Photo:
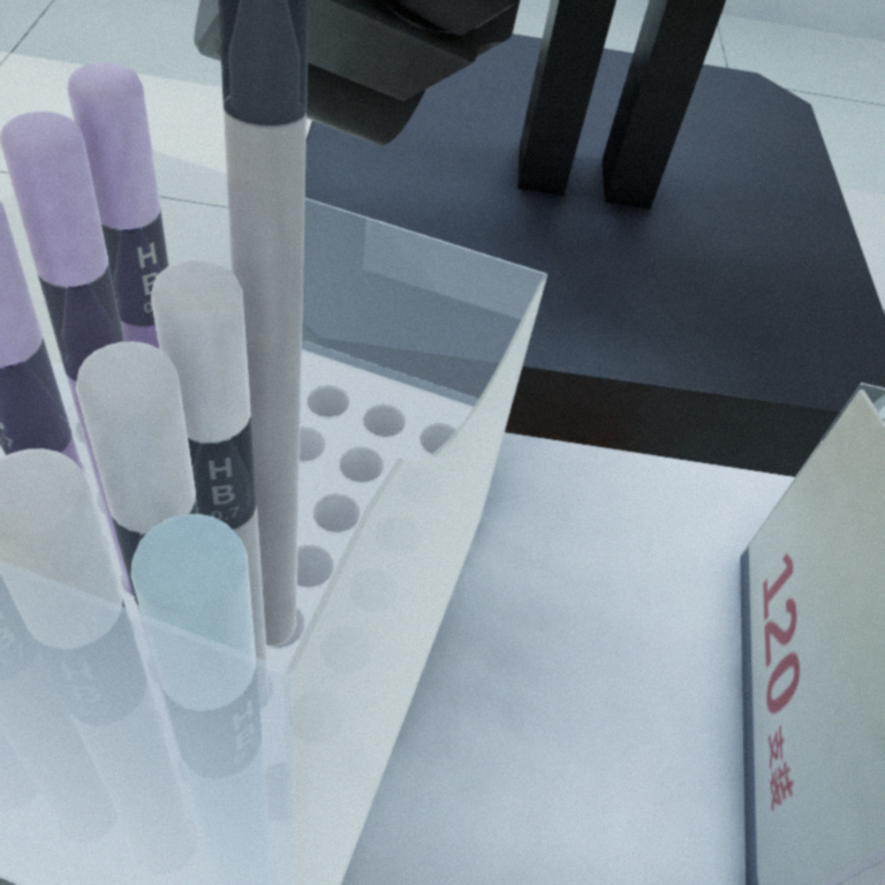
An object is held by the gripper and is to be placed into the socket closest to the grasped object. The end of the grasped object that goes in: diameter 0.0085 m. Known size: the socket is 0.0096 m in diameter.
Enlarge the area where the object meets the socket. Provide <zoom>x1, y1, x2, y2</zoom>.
<zoom>200, 490, 400, 690</zoom>
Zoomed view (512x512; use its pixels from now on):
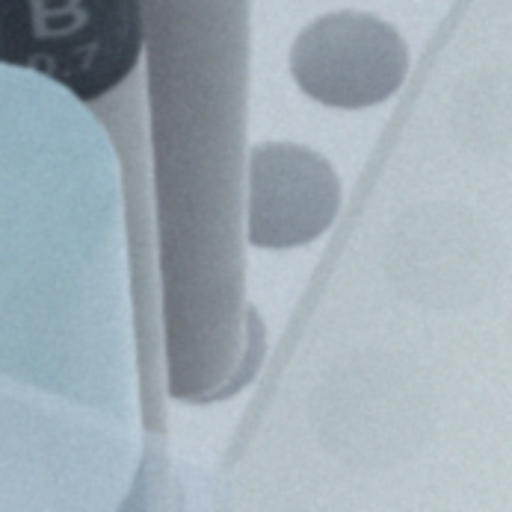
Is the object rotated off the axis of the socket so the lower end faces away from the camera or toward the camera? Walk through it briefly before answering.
If it were straight, the object would be seen about 28° from end-on
It's seen about 33° from end-on
Its back end leans 33 - 28 = 5° away from the camera, so its lower end points toward the camera
So: Toward
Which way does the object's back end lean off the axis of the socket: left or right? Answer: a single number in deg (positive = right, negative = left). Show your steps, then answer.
Lower end at (184, 355)
30 mm back along its center line: (180, 84)
If it were straight, that would be at (173, 125)
The difference has a component of 8.6 px right
At about 16.61 px/mm, that's 8.6 / 16.61 = 0.5 mm
Its back end leans asin(0.5 / 30) = 1° that way, so its lower end points left
So: 1
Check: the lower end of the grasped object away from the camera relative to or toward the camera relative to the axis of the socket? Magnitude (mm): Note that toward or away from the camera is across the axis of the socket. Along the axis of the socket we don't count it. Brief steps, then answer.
Lower end at (184, 355), socket at (201, 343)
Gap along the axis ≈ 3.3 mm
Pushed straight in, it lands at (185, 376)
Its miss has a component of 32.3 px toward the camera
Scale that way ≈ 12.44 px/mm
Offset = 32.3 / 12.44 = 2.6 mm
So: Toward, 2.6 mm
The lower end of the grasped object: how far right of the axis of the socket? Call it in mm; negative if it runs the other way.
-1.2
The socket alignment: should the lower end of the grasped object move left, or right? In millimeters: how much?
Right, 1.2 mm
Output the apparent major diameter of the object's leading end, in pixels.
122 px
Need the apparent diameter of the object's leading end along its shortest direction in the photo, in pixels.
100 px
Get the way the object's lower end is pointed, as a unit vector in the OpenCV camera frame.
[-0.12, 0.71, 0.70]
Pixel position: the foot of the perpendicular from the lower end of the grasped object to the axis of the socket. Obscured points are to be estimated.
(200, 321)
